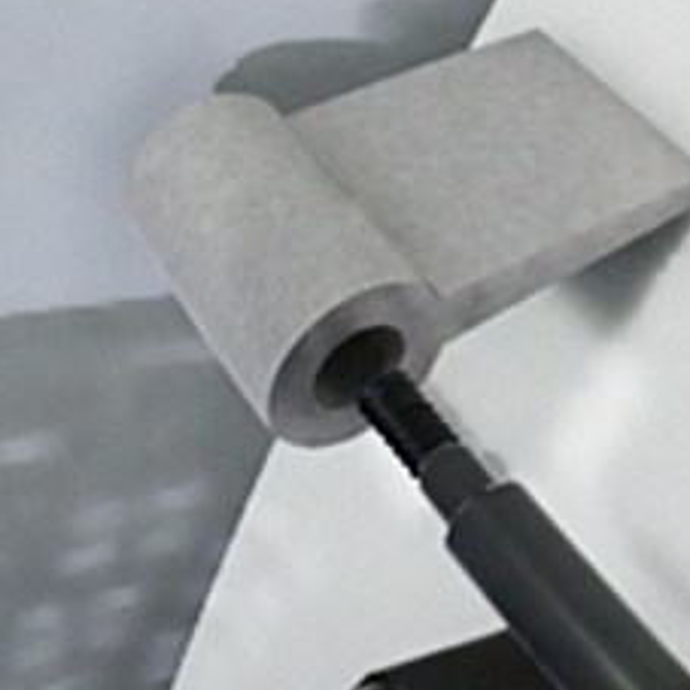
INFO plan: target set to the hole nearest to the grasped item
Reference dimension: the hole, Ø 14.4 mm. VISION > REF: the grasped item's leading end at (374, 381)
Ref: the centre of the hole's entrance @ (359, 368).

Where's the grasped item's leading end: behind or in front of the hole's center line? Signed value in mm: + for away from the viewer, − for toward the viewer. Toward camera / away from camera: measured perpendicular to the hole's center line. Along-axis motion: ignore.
0.4
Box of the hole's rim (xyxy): [312, 324, 405, 410]
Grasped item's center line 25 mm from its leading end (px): (483, 515)
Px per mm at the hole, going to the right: 7.6
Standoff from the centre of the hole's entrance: 2.7 mm
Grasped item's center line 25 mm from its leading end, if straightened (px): (485, 513)
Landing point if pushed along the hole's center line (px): (363, 367)
